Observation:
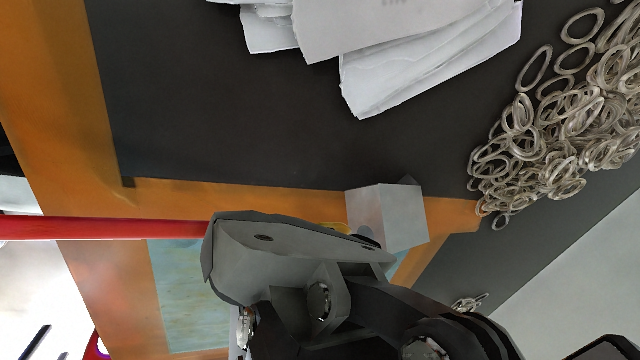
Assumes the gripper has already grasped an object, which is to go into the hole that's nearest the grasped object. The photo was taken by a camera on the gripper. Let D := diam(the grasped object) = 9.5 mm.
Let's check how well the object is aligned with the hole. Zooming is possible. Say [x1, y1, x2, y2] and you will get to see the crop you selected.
[300, 170, 400, 270]
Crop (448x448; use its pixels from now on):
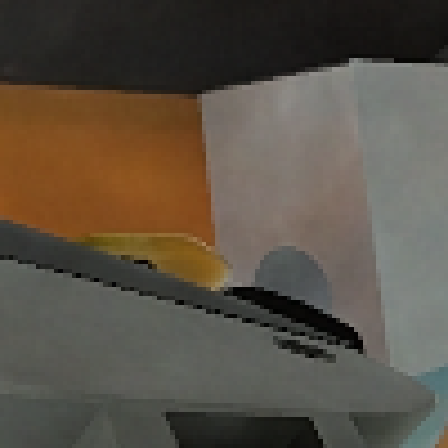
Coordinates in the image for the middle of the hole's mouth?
(290, 295)
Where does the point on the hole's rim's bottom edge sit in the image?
(301, 344)
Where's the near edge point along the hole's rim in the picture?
(330, 288)
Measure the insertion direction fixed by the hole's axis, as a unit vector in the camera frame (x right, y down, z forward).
[0.74, 0.04, 0.67]
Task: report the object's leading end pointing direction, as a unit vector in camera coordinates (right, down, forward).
[0.74, 0.15, 0.65]
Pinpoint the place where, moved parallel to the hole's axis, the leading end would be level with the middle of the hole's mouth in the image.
(268, 263)
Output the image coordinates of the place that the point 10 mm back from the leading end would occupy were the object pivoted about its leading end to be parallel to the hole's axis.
(182, 278)
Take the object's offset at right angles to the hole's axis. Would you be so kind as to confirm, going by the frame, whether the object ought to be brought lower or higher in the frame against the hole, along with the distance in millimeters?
Lower, 4.8 mm
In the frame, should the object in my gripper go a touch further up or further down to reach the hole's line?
down
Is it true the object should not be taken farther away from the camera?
Yes
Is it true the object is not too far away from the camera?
No
